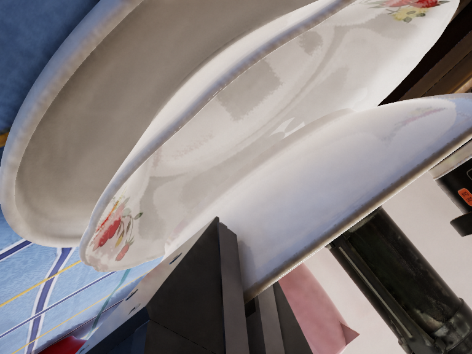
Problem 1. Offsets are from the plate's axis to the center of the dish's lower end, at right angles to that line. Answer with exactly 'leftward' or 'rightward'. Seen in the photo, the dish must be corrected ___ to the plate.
rightward

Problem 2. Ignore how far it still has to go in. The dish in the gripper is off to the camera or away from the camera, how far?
To the camera, 6.5 mm.
